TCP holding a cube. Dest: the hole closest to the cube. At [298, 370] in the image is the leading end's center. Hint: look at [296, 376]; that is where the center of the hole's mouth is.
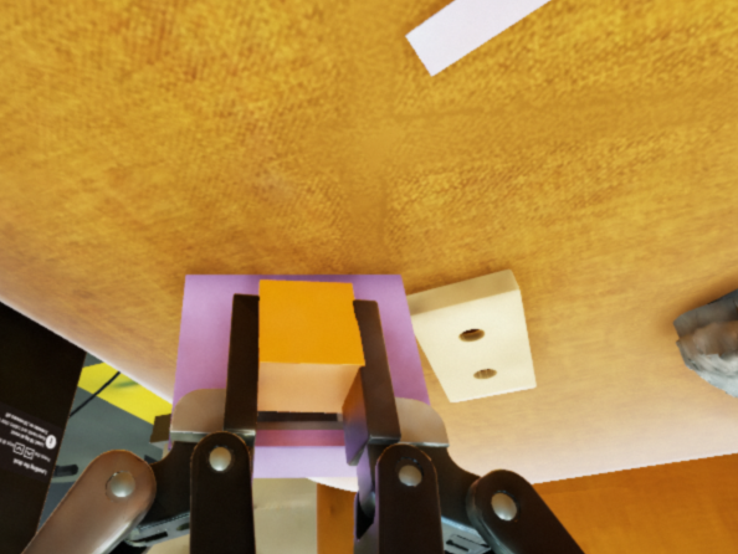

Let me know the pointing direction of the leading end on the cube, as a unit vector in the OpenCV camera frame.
[-0.06, 0.69, 0.72]

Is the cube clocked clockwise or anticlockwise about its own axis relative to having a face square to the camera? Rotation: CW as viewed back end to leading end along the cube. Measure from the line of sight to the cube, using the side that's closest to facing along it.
Anticlockwise

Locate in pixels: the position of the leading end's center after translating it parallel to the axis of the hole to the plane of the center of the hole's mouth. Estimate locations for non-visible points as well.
[295, 388]

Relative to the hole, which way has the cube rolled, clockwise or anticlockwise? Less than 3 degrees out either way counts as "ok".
ok

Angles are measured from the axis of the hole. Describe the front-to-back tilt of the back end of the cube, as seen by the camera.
Leaning away from the camera

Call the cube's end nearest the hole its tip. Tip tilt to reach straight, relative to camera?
6° away from the camera.

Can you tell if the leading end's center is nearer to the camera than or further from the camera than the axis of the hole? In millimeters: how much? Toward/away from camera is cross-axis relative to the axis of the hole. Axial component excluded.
4.1 mm nearer

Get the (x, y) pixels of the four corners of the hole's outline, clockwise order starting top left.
[251, 336], [336, 335], [346, 421], [251, 421]

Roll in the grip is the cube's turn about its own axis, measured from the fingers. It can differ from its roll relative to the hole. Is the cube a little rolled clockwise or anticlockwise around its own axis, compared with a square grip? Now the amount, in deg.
1 degree anticlockwise

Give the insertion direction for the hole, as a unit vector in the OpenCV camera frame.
[-0.02, 0.63, 0.78]

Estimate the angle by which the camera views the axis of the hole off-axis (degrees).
24

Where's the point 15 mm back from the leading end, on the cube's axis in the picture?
[304, 342]

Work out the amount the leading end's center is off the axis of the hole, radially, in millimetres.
4.1
